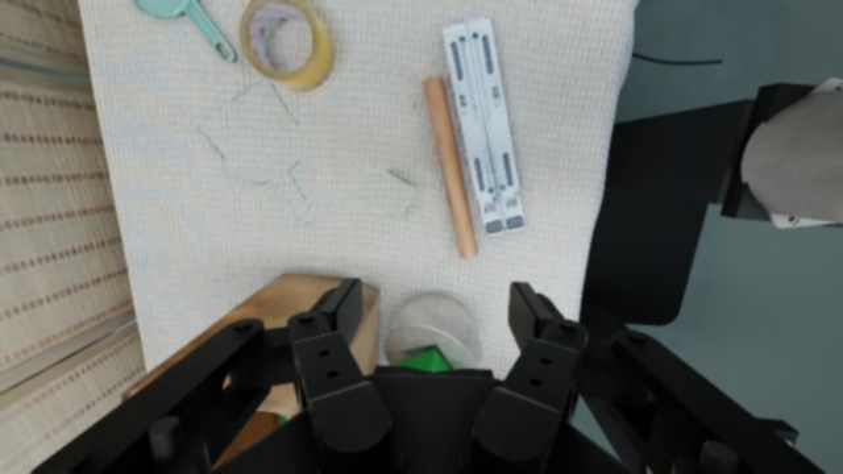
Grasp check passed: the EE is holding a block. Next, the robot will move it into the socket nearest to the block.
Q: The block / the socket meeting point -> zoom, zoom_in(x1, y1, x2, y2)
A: zoom_in(360, 290, 500, 430)
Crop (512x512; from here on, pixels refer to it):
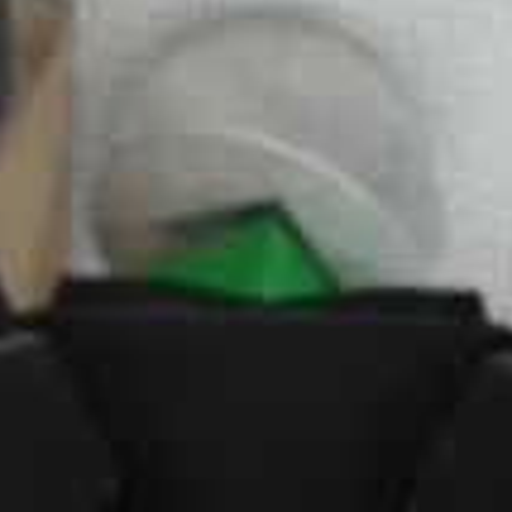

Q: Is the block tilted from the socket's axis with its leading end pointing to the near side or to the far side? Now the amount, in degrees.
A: 5 degrees to the far side

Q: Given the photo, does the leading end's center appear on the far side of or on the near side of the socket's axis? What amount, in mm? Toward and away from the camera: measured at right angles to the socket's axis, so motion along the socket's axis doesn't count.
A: Can't tell exactly from this view: probably between 1.0 mm to the far side and 14.0 mm to the far side. I'd look again from closer, or from another side.

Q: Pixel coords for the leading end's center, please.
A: (247, 295)

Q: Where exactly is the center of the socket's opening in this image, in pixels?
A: (253, 269)

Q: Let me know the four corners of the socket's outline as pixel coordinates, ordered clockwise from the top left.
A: (148, 222), (278, 197), (362, 318), (231, 334)

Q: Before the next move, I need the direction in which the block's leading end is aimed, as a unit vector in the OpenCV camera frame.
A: [0.16, -0.46, 0.87]

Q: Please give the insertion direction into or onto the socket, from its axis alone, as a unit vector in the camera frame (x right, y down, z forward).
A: [0.34, -0.48, 0.81]

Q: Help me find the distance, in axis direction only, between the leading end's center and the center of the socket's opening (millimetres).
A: 9.4

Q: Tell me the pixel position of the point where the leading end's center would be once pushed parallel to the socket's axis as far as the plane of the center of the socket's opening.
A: (255, 275)
